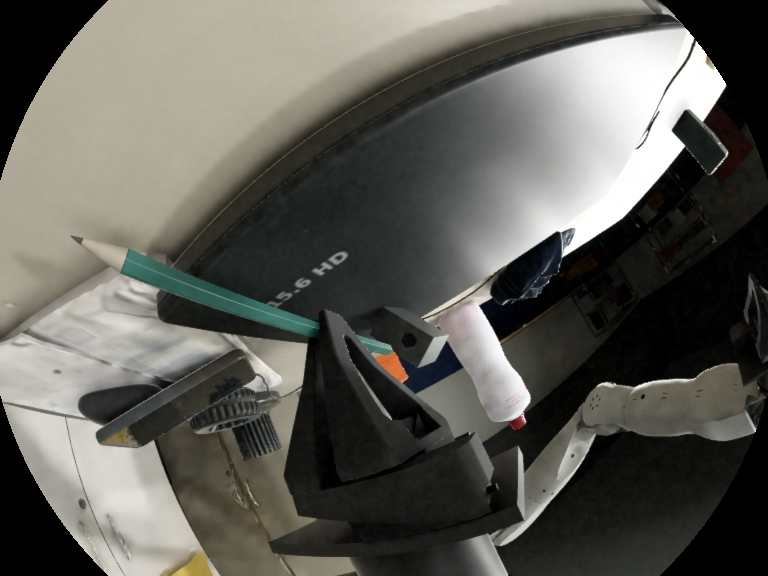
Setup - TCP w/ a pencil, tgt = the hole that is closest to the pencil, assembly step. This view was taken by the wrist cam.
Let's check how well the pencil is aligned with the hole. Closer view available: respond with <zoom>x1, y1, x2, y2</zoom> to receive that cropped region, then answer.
<zoom>340, 310, 440, 410</zoom>
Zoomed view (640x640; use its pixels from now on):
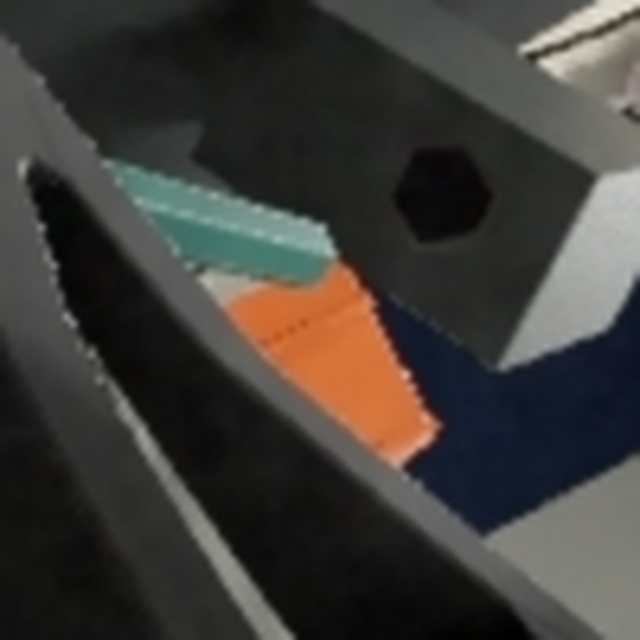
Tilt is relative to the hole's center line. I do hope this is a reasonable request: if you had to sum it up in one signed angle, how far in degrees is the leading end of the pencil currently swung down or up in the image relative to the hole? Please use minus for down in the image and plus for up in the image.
-11.3°
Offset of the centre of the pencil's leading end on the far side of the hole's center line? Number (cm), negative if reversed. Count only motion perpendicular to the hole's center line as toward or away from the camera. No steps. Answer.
0.50
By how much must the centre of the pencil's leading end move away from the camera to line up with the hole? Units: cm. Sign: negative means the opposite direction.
-0.50
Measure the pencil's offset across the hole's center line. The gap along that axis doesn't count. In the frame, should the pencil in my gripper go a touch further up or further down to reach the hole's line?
up
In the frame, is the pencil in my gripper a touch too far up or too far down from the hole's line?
down
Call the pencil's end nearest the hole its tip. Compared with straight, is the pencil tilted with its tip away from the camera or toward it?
It's tilted with its tip away from the camera.
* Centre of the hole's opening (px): (441, 197)
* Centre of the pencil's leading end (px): (308, 257)
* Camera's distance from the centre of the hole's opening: 20.5 cm
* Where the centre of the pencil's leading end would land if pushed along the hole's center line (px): (410, 237)
